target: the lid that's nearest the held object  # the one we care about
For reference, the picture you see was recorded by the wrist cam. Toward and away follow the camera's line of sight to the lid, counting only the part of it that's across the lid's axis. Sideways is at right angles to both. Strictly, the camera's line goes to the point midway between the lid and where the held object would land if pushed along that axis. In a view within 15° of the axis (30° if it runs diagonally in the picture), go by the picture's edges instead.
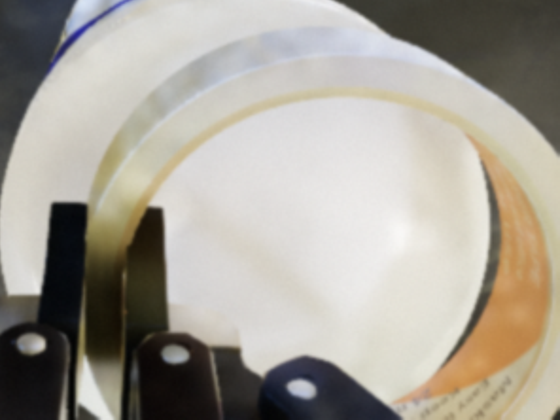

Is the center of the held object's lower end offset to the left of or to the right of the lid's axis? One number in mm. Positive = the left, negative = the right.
-13.0

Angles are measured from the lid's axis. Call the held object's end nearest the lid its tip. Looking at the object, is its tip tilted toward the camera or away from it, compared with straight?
toward

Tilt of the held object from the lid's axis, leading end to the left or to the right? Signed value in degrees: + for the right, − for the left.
0
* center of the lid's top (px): x=241, y=250
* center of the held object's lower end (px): x=308, y=250
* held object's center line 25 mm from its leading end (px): x=334, y=306
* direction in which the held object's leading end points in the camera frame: [0.03, -0.21, 0.98]
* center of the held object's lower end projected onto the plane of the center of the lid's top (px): x=300, y=234
